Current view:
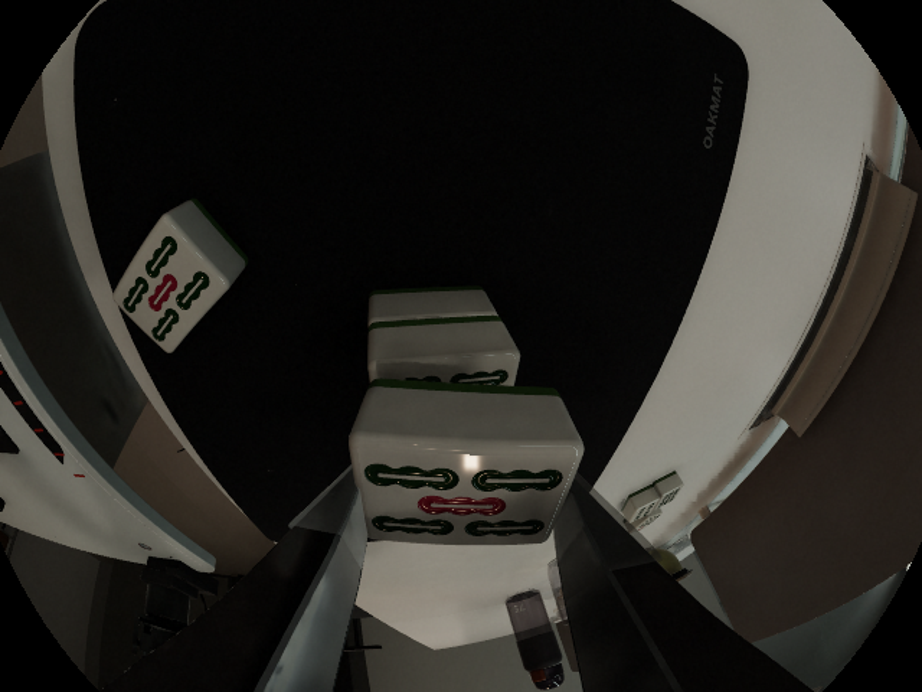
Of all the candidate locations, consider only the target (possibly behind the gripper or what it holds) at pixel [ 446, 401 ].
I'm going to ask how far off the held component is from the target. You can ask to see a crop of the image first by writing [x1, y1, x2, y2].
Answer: [270, 230, 570, 530]
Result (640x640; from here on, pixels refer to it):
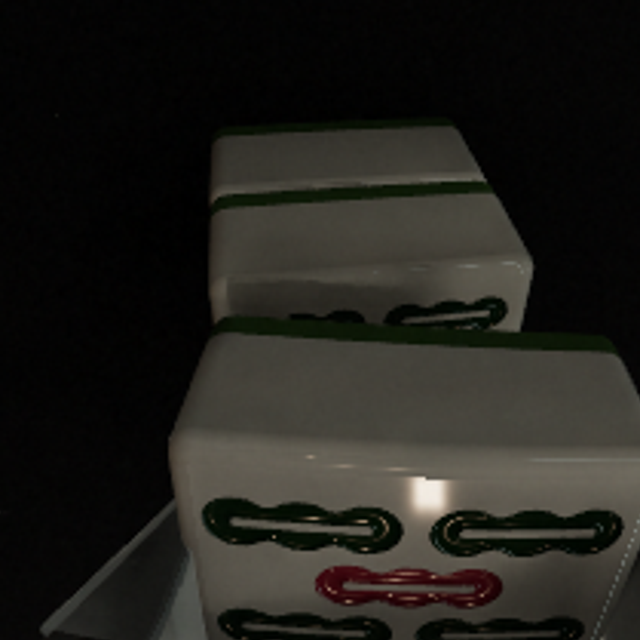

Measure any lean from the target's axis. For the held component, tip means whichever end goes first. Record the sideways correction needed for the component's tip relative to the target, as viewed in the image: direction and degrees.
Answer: Left, 8°

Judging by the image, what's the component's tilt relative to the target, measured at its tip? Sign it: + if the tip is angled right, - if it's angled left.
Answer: 8°

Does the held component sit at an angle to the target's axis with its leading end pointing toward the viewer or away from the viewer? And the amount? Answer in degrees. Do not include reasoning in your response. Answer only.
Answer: away, 14°

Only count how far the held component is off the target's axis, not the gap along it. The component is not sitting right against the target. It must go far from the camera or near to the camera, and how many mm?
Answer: Far from the camera, by 6.4 mm.

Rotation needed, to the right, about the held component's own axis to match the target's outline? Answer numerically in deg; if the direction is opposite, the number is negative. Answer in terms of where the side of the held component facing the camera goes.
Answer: -1

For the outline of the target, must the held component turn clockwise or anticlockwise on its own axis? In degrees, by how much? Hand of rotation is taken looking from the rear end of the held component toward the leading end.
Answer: anticlockwise, 1°

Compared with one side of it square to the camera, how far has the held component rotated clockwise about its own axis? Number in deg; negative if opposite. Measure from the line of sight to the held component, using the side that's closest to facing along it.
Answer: +6

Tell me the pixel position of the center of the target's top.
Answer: [376, 363]

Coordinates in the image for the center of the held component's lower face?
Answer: [406, 443]

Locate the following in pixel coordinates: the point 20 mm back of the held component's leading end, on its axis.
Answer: [411, 574]

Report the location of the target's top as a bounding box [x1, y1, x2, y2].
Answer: [212, 263, 542, 448]

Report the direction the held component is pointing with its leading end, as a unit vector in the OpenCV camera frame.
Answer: [-0.02, -0.41, 0.91]

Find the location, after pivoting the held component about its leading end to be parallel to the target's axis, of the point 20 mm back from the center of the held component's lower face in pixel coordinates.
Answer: [447, 593]

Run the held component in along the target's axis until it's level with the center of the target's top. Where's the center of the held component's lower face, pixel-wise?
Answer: [376, 330]

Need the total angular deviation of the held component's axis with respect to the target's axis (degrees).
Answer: 16°
